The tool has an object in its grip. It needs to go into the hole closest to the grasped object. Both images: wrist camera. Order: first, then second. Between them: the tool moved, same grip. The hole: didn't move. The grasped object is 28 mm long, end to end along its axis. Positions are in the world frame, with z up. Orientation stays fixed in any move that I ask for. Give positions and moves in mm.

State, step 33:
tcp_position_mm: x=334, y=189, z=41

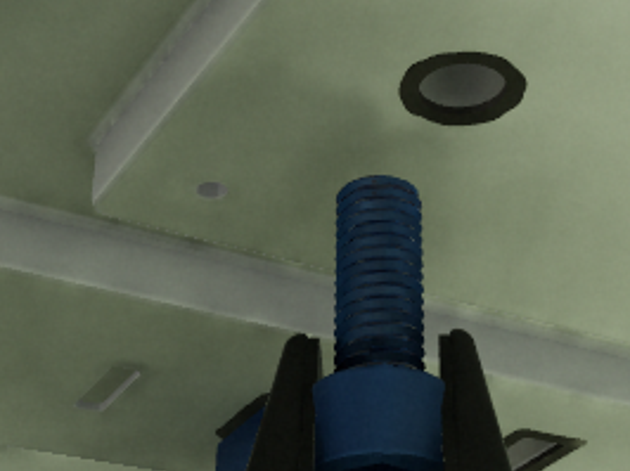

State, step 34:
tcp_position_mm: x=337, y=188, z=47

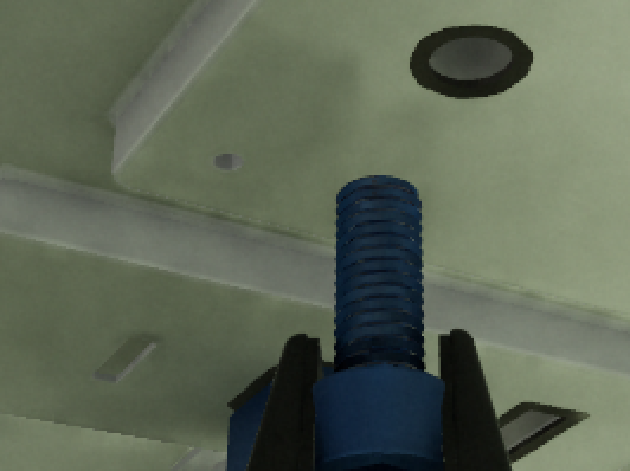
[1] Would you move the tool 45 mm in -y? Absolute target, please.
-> x=337, y=143, z=47
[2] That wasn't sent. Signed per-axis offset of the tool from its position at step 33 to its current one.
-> x=3, y=-1, z=6
